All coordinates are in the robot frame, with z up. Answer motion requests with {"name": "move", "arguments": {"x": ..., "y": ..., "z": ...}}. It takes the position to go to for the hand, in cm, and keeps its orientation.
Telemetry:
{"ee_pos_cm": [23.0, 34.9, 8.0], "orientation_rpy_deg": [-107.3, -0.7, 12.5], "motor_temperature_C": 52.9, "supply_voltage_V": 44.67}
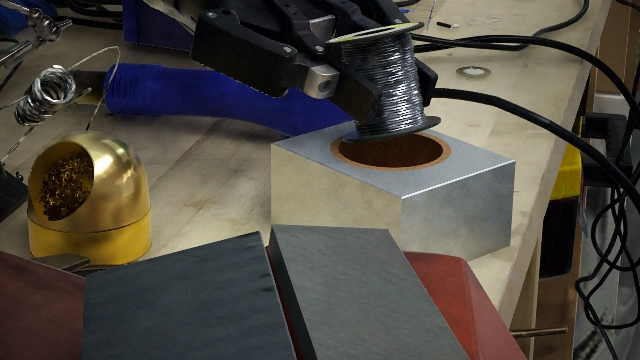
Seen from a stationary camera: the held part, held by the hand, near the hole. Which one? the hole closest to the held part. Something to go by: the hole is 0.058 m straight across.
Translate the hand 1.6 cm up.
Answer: {"name": "move", "arguments": {"x": 23.0, "y": 34.9, "z": 9.6}}
